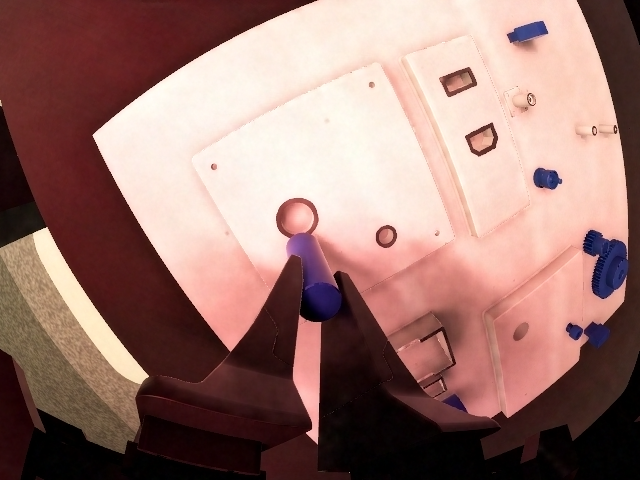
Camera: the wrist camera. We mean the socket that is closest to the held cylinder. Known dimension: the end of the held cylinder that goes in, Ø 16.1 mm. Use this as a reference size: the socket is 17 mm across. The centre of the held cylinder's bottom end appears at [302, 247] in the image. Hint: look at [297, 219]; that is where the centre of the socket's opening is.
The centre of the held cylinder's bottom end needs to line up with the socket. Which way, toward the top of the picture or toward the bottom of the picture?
Up
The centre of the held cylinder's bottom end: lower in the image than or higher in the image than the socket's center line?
Lower
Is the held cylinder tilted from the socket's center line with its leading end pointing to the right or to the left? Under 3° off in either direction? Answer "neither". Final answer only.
neither
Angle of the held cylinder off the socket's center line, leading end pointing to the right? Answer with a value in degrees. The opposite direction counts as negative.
-2
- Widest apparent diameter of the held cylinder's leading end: 33 px
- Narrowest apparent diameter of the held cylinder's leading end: 30 px
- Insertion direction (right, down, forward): [-0.13, -0.28, 0.95]
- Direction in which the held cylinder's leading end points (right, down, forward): [-0.17, -0.35, 0.92]
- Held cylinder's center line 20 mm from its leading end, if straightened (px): [305, 262]
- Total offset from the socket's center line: 11 mm
